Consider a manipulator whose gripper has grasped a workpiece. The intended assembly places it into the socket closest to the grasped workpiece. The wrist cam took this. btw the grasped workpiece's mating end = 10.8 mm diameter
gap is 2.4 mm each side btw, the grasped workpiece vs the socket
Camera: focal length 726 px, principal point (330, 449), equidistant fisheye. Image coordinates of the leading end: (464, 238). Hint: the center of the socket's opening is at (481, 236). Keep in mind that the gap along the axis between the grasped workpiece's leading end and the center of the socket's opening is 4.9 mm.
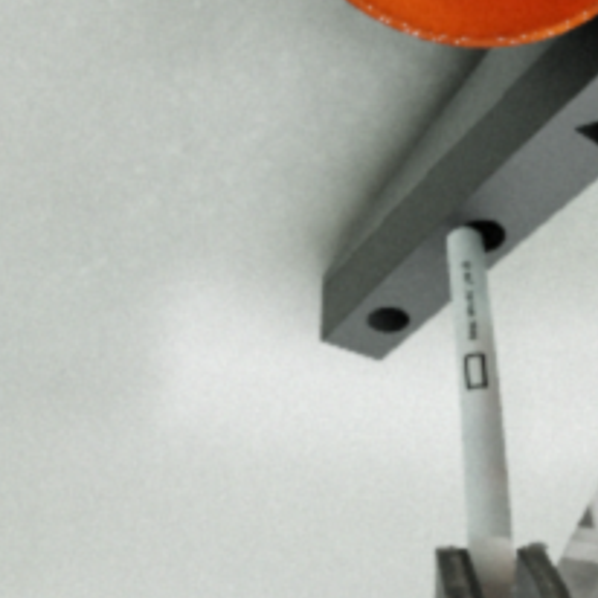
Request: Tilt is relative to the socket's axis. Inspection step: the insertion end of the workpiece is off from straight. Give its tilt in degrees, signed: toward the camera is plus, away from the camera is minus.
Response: -4°
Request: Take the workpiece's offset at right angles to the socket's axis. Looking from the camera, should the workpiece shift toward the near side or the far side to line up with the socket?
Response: Far side
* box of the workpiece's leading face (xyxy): [446, 225, 481, 250]
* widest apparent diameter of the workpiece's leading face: 35 px
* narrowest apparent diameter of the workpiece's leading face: 25 px
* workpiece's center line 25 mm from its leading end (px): (471, 299)
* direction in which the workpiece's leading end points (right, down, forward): [0.04, -0.87, 0.49]
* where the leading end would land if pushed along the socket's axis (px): (462, 226)
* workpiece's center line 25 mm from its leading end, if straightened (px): (471, 303)
